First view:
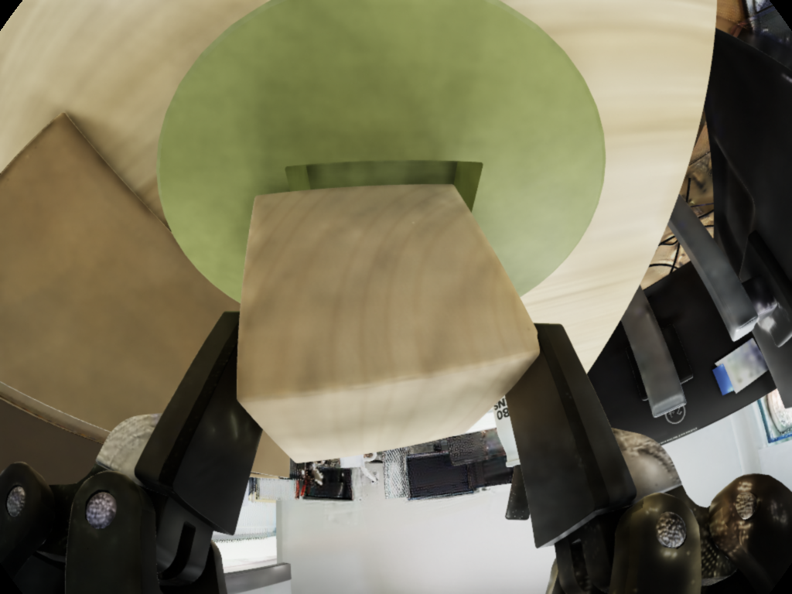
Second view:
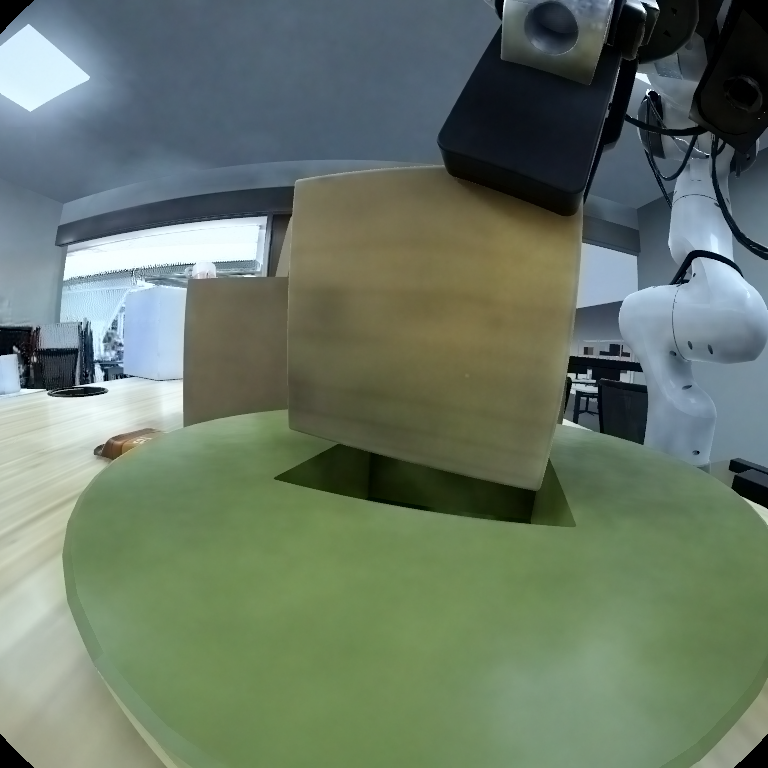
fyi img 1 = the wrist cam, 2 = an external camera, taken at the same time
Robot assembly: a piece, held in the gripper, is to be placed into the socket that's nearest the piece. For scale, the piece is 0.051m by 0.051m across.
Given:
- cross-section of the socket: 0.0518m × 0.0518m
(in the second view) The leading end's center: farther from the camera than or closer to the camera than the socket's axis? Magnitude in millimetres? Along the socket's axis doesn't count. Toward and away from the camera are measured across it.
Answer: 9 mm farther
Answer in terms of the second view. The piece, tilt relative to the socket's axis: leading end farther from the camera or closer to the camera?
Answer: Farther
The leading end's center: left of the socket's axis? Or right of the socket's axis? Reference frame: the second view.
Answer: Left
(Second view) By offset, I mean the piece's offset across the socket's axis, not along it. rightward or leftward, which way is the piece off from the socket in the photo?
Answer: leftward
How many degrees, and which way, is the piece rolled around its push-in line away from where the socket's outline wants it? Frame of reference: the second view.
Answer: 5.3° clockwise.
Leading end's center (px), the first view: (355, 258)
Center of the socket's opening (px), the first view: (384, 231)
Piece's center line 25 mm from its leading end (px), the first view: (369, 328)
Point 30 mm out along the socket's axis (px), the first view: (389, 316)
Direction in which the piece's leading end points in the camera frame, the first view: [-0.22, -0.77, 0.59]
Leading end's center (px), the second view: (438, 418)
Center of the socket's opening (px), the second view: (440, 461)
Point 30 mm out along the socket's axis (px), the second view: (449, 324)
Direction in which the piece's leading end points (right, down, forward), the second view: [-0.06, 0.96, 0.27]
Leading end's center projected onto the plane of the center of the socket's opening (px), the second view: (435, 449)
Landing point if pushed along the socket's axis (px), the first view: (356, 238)
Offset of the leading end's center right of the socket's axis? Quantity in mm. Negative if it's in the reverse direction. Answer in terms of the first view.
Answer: -9
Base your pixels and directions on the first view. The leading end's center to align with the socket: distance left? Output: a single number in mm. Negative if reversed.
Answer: -9
